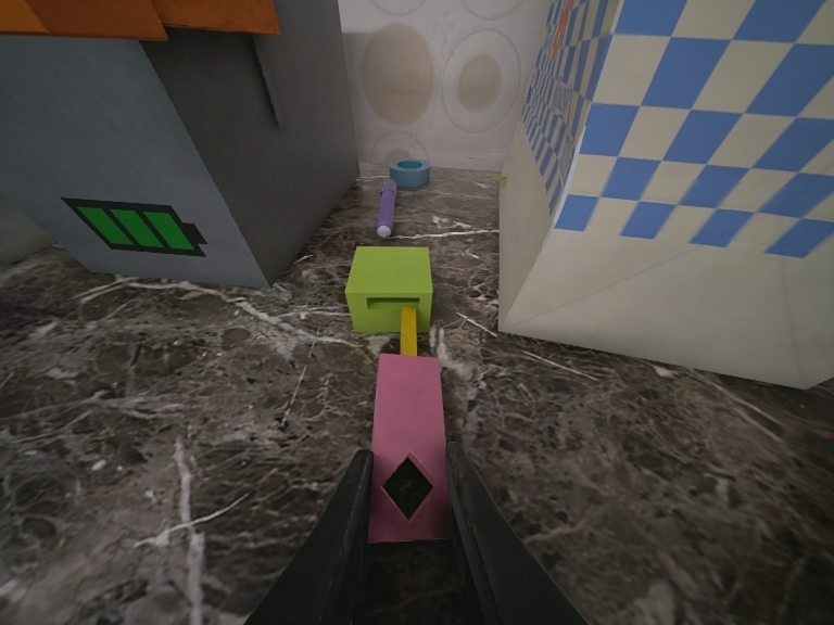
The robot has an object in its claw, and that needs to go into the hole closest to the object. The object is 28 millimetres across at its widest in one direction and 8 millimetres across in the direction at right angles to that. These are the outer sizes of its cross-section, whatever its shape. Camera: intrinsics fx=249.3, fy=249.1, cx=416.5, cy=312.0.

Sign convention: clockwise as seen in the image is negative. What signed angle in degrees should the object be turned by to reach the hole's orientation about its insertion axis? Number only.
11
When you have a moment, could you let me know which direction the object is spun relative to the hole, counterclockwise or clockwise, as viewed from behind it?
Clockwise
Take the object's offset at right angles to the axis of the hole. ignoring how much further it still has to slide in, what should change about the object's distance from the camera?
make it closer
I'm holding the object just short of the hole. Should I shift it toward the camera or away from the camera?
I should shift it toward the camera.
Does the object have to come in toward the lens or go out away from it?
in
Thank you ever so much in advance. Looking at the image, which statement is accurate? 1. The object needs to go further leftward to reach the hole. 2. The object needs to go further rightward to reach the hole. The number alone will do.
1
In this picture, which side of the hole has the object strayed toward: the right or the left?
It has strayed toward the right.
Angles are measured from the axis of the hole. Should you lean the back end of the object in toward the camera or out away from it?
toward
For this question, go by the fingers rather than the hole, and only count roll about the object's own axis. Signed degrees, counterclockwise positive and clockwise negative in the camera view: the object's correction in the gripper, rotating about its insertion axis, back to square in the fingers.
12°
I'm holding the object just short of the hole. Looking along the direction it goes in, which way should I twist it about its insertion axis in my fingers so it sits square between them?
Counterclockwise
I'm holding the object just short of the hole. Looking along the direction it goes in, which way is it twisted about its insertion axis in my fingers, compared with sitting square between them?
Clockwise
